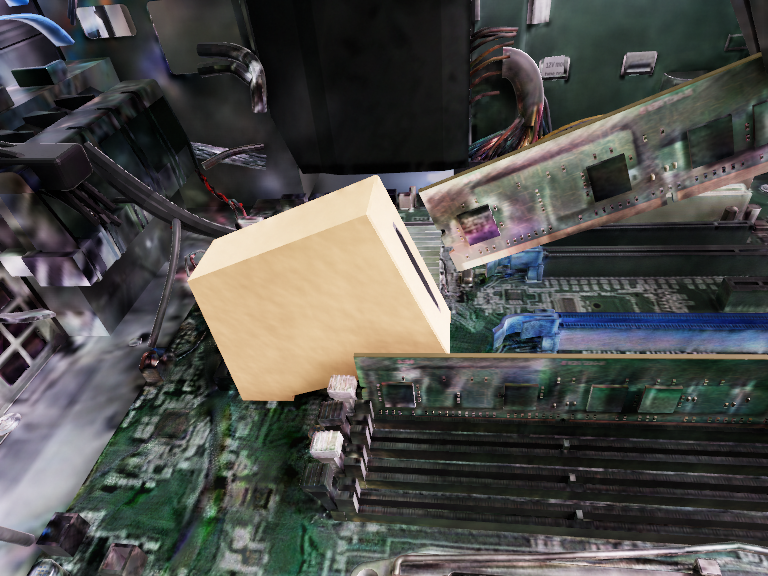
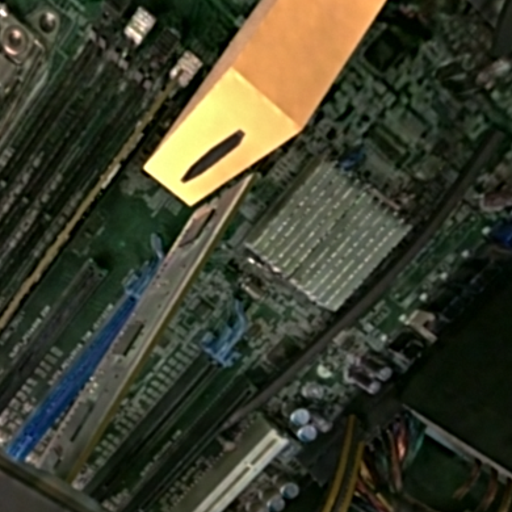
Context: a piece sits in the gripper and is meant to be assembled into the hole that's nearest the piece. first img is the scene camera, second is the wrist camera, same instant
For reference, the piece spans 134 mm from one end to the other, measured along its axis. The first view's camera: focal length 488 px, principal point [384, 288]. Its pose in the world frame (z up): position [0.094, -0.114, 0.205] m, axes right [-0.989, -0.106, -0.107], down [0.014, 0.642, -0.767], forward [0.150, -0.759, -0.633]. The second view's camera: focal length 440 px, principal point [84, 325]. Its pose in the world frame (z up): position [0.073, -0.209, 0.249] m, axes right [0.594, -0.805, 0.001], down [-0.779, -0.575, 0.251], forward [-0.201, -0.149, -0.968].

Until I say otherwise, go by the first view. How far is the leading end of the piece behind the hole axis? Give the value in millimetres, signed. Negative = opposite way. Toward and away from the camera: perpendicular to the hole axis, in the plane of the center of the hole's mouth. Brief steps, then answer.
The first view: leading end at [439, 233], hole at [418, 270]
The second view: leading end at [223, 195], hole at [208, 160]
Let g be the gap along the axis, d the offset away from the first view's camera, and s the offset downward in the first view
s ≈ -8.6 mm
In the first view it looks 9.2 mm out along the axis: 0.96 g + 0.28 d + 0.01 s = 9.2
In the second view it looks 8.7 mm across the axis (right is positive): 0.73 d - 0.68 s = 8.7
Solving: g = 8.5 mm, d = 3.9 mm
Final answer: 3.9
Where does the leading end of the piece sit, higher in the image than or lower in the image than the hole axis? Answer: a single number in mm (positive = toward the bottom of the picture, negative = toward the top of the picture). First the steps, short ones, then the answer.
Leading end at [439, 233], hole at [418, 270]
Gap along the axis ≈ 8.5 mm
Pushed straight in, it lands at [413, 241]
Its miss has a component of 28.6 px toward the top of the picture
Scale that way ≈ 3.33 px/mm
Offset = 28.6 / 3.33 = 8.6 mm
Final answer: -8.6
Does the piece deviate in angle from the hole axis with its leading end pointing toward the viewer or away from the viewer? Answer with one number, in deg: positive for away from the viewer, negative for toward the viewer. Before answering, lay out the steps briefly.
If it were straight, the piece would be seen about 77° from end-on
It's seen about 78° from end-on
Its back end leans 78 - 77 = 1° away from the viewer, so its leading end points toward the viewer
Final answer: -1
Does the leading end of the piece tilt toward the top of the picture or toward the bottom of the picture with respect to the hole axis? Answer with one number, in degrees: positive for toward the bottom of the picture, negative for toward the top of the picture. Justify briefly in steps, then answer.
Leading end at [439, 233]
50 mm back along its center line: [616, 168]
If it were straight, that would be at [618, 172]
The difference has a component of 4.4 px toward the top of the picture
At about 3.83 px/mm, that's 4.4 / 3.83 = 1.1 mm
Its back end leans asin(1.1 / 50) = 1° that way, so its leading end points toward the bottom of the picture
Final answer: 1
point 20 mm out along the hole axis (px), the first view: [483, 249]
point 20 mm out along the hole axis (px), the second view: [170, 215]
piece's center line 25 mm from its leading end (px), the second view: [176, 270]
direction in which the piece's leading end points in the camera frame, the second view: [0.53, -0.83, 0.15]
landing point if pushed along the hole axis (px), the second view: [239, 171]
